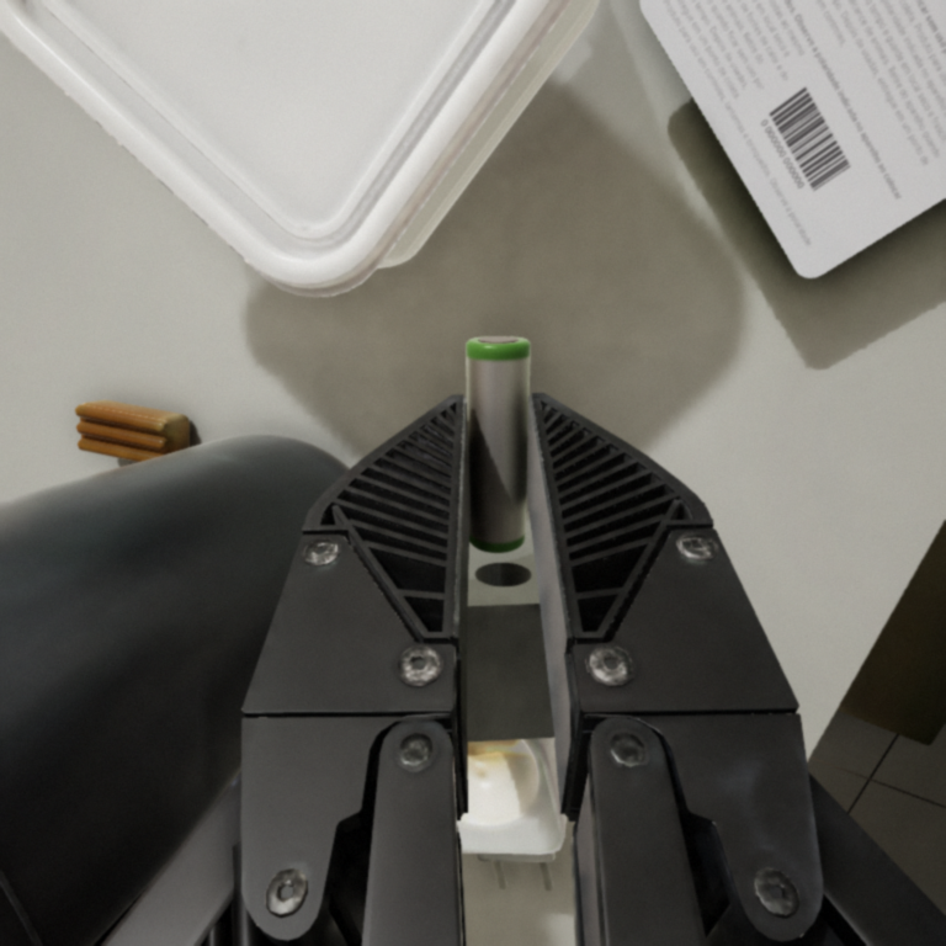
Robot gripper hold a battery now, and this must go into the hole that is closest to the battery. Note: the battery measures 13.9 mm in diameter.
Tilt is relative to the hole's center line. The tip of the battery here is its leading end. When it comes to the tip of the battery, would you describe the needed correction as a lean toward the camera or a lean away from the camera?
Toward
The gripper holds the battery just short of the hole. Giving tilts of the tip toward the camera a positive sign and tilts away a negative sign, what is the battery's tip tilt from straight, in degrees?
-7°
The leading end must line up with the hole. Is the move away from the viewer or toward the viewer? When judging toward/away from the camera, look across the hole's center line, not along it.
Away
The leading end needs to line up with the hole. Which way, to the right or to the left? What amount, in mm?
Right, 1.6 mm
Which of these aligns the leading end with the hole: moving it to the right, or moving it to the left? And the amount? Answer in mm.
Right, 1.6 mm
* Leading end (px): (496, 544)
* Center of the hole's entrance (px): (503, 574)
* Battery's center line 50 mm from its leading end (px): (498, 340)
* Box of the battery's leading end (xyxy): [470, 532, 523, 558]
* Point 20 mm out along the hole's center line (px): (503, 500)
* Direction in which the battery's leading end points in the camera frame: [0.01, 0.93, 0.37]
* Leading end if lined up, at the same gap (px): (503, 537)
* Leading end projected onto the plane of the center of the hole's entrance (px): (496, 582)
